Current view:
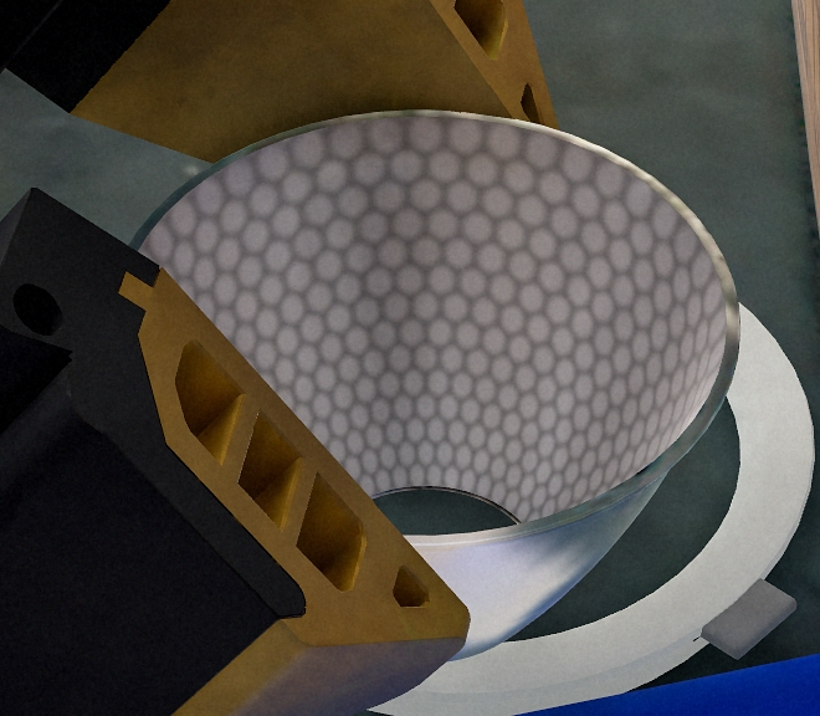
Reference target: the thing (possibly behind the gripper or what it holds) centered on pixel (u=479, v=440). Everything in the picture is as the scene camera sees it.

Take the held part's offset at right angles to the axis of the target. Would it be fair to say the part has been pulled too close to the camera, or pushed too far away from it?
pulled
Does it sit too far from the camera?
No.
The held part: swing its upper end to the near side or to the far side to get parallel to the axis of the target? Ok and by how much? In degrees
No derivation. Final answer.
1° to the far side
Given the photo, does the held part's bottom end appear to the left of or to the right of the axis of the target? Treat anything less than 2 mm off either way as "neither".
Left
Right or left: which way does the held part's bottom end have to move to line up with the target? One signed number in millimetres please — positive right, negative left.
8
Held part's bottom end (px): [424, 571]
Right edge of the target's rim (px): [749, 420]
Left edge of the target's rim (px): [207, 461]
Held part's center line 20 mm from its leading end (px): [423, 461]
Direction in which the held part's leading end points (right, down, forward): [-0.01, 0.72, 0.69]
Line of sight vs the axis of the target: 45°
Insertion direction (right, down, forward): [0.04, 0.73, 0.69]
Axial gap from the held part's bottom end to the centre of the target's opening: 5 mm
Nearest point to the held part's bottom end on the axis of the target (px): [477, 414]
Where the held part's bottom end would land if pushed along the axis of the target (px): [426, 597]
